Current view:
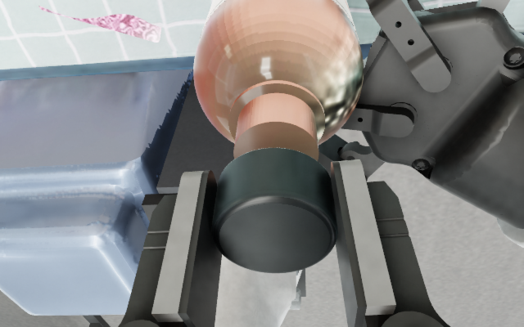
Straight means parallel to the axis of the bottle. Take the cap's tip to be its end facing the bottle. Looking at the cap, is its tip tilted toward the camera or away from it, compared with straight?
away
